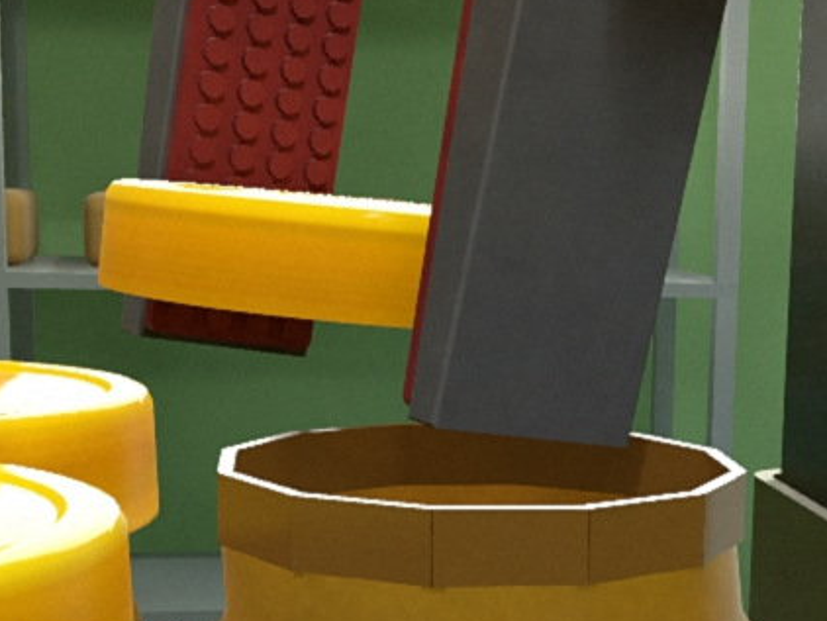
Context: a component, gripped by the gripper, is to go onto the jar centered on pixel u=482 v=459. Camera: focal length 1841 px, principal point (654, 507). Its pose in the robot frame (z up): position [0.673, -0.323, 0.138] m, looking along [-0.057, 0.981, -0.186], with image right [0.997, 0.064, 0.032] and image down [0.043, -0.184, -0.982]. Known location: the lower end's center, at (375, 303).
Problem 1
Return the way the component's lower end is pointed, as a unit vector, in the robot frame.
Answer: [-0.06, -0.03, -1.00]

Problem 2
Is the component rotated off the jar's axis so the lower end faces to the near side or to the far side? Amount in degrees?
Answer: near side, 1°

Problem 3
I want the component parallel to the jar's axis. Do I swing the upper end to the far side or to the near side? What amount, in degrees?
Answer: near side, 1°

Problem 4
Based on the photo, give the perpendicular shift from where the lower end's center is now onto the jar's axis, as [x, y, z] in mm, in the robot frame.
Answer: [15.8, -22.8, 0.0]

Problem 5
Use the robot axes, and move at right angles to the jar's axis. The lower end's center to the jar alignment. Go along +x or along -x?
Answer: +x

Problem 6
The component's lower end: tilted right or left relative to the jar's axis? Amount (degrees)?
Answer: left, 4°

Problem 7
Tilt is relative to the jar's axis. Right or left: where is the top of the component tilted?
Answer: right

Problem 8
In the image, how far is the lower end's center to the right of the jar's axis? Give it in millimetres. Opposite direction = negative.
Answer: -11.3

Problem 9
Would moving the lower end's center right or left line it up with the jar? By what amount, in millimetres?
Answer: right, 11.3 mm

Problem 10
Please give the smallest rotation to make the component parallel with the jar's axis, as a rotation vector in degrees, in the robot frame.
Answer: [1, -4, 0]

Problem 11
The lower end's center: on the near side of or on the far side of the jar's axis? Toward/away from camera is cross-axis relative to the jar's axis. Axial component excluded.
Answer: far side

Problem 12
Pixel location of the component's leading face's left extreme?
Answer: (101, 279)

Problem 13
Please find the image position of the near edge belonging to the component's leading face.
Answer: (366, 324)

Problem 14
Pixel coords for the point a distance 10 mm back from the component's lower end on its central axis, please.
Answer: (381, 213)

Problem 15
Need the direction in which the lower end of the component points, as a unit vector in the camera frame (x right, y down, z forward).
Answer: [-0.10, 0.98, 0.16]

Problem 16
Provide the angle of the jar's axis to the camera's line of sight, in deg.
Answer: 81°

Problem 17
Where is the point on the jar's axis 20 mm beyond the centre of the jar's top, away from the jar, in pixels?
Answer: (485, 257)

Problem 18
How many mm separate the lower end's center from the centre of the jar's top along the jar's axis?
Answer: 13.2 mm

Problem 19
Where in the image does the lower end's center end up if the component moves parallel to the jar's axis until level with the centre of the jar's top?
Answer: (374, 421)

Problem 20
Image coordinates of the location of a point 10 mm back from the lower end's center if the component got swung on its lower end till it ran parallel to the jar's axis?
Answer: (375, 212)

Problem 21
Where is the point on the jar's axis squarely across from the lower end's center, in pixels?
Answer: (484, 327)

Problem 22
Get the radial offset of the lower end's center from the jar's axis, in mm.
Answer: 27.8 mm
